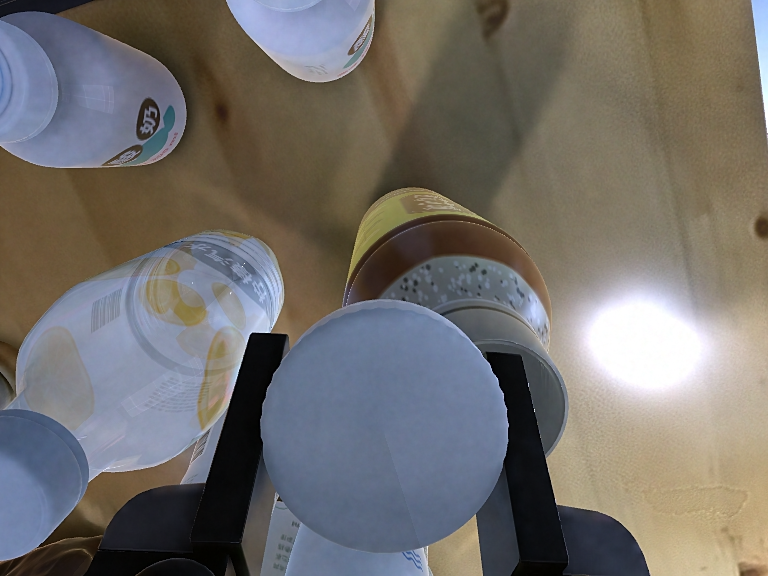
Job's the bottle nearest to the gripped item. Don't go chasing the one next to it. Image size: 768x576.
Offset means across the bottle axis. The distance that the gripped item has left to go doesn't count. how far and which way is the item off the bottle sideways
18.5 mm left
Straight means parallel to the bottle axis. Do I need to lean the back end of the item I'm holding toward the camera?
No.
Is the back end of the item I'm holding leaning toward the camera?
Yes.
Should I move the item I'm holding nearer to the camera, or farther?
I should move it farther.
